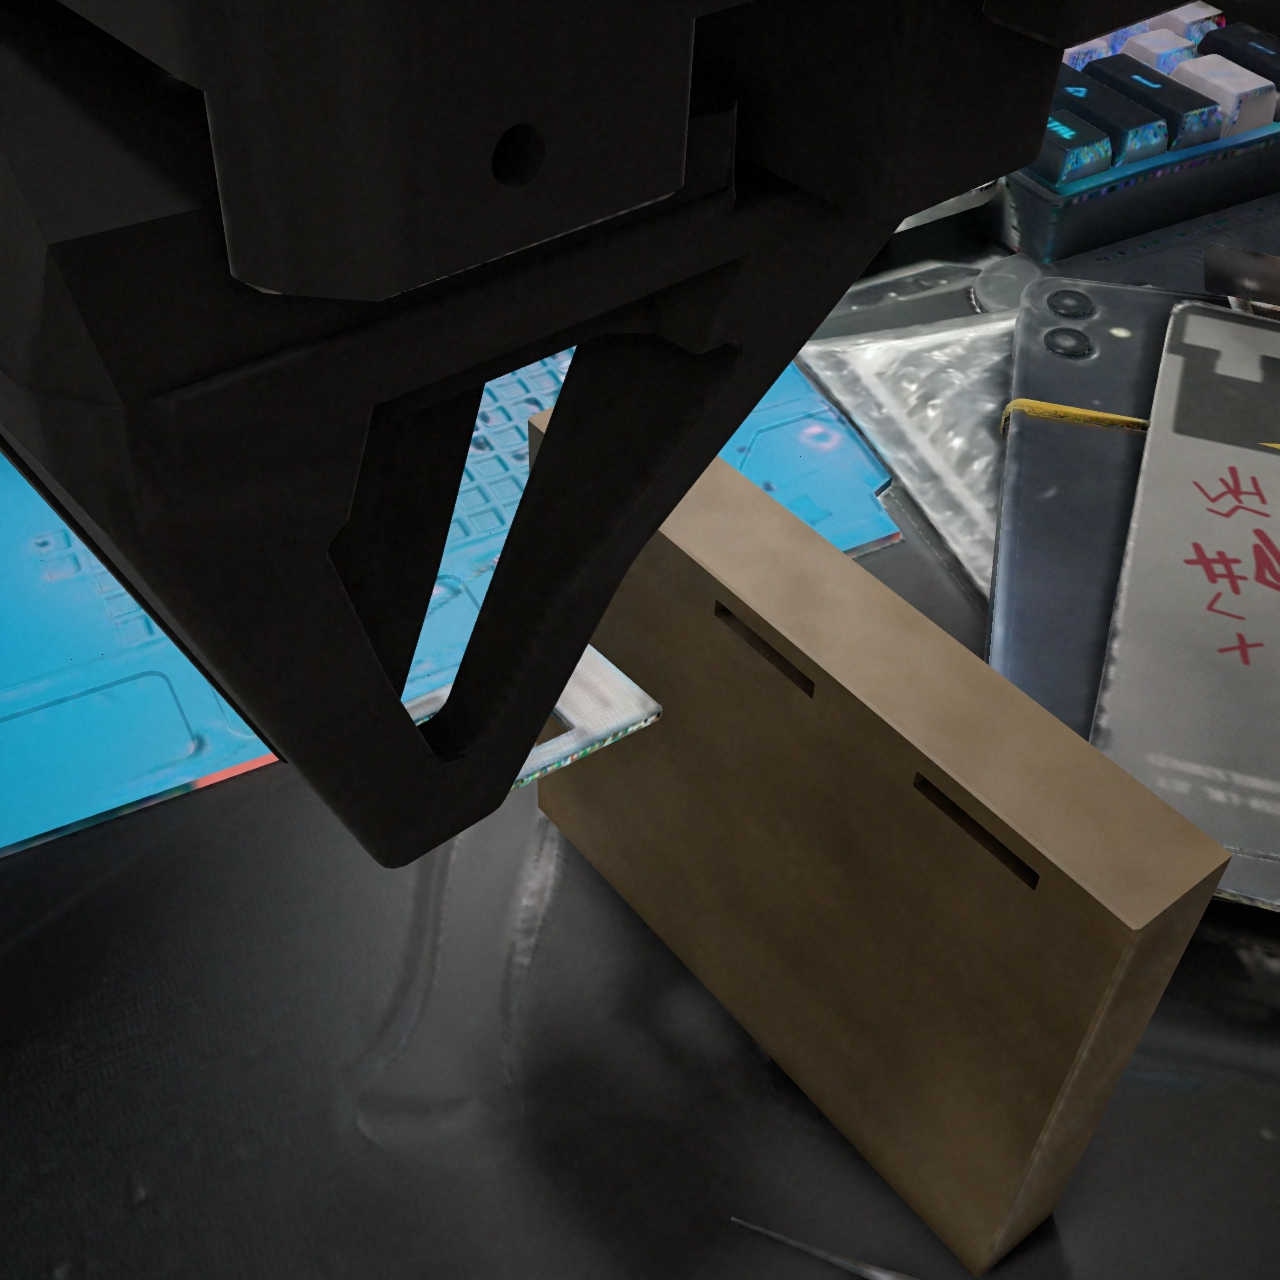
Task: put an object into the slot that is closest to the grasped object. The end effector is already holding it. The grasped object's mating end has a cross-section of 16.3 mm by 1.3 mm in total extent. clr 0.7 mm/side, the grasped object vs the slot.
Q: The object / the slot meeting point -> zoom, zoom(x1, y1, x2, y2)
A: zoom(440, 370, 880, 810)
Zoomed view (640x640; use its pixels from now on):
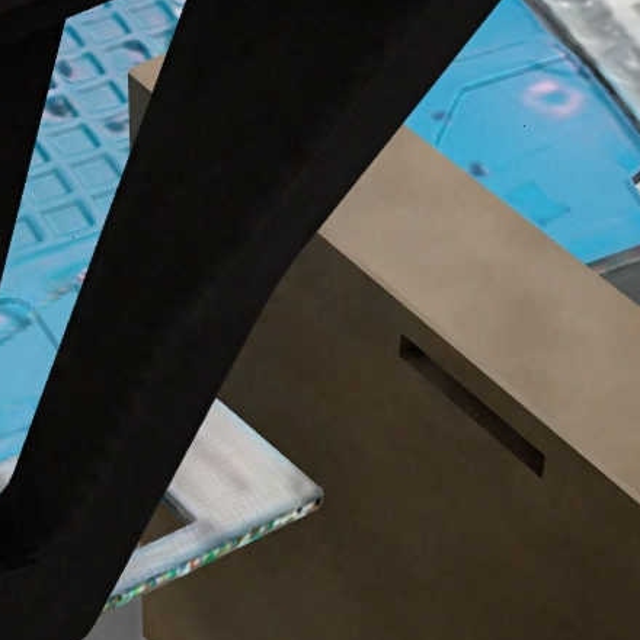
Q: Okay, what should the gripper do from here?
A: Swing the object's tail end 5° down in the image and 8° away from the camera, pivoting on its leading end. Shift the object 5.5 mm down in the image and 3.1 mm toward the camera. Then slide it straight in.
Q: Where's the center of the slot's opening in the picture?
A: (469, 404)
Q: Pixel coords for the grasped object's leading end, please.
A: (262, 441)
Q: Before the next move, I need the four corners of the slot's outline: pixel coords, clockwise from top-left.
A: (401, 332), (545, 456), (541, 479), (398, 355)
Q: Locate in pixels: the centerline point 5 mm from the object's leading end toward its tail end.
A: (213, 461)
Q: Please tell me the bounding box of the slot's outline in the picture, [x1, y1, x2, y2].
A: [398, 332, 545, 479]
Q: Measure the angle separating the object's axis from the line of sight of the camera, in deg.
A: 56
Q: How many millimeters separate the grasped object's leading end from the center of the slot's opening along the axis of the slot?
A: 16.5 mm
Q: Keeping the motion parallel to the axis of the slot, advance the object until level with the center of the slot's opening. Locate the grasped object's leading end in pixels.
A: (420, 355)
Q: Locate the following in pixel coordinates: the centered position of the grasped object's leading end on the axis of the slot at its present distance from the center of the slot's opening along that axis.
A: (311, 493)
